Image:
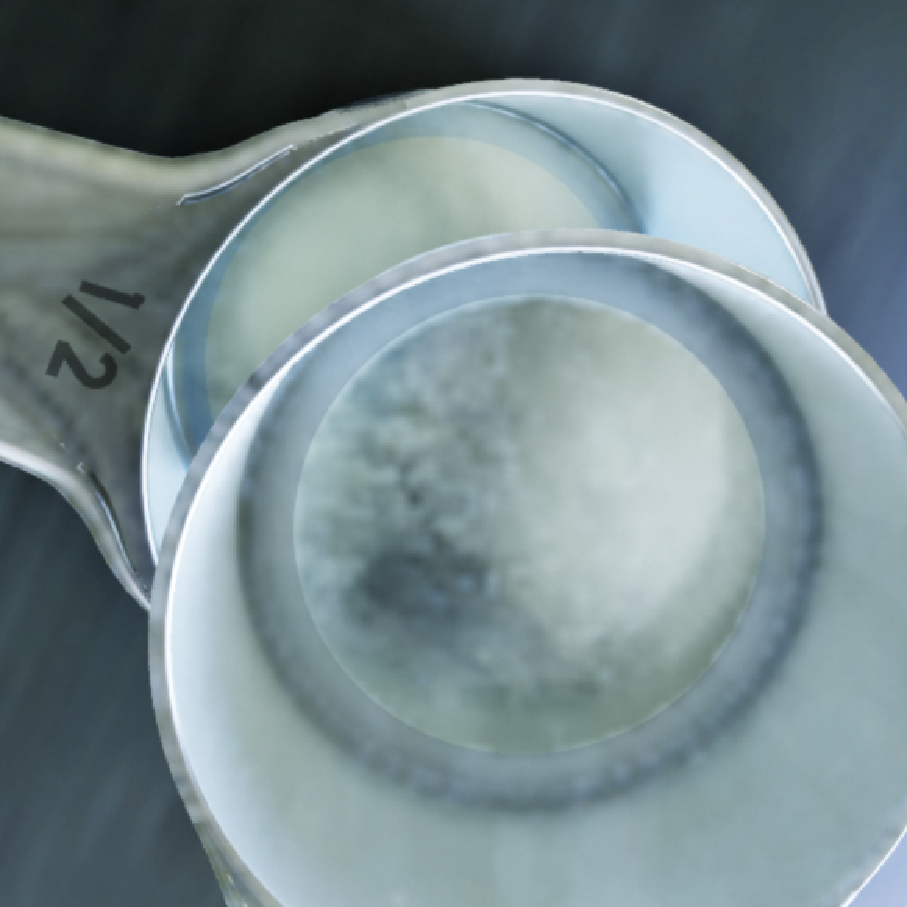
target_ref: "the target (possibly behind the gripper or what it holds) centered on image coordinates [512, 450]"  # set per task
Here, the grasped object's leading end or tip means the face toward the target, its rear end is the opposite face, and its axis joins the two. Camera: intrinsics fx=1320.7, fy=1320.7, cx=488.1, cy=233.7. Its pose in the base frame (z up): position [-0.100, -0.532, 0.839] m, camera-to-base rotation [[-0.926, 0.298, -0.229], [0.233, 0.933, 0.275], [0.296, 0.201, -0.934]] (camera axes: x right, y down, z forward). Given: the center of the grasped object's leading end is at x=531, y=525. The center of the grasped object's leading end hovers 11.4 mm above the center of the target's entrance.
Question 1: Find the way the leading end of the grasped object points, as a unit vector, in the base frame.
[-0.19, 0.16, -0.97]
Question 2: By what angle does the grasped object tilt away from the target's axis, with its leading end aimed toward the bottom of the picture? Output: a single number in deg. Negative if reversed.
6
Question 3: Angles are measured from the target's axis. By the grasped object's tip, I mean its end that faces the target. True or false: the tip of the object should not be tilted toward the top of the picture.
False
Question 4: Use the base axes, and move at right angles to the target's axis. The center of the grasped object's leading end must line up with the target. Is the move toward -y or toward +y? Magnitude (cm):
-y, 0.21 cm
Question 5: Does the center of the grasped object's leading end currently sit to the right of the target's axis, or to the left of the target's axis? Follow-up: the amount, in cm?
Left, 0.20 cm
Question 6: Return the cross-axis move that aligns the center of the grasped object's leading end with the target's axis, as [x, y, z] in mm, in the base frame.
[-2.6, -2.1, 0.0]
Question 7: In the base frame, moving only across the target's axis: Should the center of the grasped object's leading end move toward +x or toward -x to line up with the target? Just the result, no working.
-x
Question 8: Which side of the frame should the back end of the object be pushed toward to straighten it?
Right
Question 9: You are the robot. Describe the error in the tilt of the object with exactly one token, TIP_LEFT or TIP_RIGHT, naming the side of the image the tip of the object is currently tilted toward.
TIP_RIGHT
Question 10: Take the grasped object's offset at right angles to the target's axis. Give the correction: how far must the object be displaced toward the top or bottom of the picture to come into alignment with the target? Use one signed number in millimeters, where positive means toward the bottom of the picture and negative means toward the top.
-2.7 mm
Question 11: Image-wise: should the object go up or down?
Up
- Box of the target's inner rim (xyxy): [150, 97, 824, 771]
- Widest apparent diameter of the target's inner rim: 713 px
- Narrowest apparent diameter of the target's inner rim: 630 px
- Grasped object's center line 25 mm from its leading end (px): x=567, y=638
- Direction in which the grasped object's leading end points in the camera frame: [-0.07, -0.10, 0.99]
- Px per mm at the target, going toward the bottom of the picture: 9.6
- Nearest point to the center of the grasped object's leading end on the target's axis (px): x=552, y=495
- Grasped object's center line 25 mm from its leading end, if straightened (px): x=643, y=665
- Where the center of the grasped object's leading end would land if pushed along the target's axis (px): x=493, y=478
